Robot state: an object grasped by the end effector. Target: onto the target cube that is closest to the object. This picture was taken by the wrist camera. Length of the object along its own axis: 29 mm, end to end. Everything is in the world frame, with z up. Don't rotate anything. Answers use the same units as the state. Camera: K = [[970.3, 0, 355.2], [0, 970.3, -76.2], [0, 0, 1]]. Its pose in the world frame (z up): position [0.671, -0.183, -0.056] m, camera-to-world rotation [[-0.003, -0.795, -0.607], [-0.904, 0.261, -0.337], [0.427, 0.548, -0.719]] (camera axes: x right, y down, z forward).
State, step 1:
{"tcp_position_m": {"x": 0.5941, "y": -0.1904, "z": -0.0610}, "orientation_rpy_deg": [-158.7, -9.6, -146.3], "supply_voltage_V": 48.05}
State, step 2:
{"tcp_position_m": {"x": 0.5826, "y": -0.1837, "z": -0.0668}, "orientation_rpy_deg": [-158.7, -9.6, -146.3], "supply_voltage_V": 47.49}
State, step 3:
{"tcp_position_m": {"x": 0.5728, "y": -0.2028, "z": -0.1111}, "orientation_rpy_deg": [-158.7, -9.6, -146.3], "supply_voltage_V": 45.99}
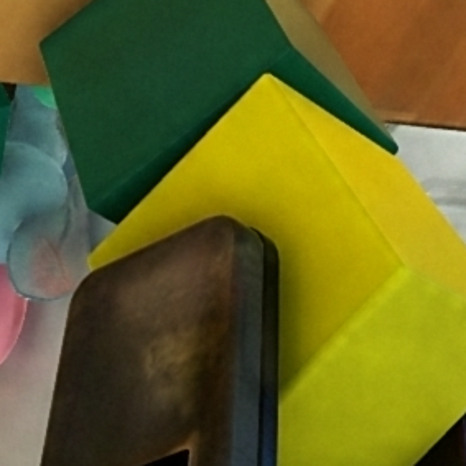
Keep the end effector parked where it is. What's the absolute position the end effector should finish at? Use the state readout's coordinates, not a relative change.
{"x": 0.5728, "y": -0.2028, "z": -0.1111}

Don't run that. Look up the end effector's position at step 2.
{"x": 0.5826, "y": -0.1837, "z": -0.0668}

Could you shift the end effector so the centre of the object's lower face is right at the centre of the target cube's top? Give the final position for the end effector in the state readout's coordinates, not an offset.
{"x": 0.5747, "y": -0.2040, "z": -0.1130}
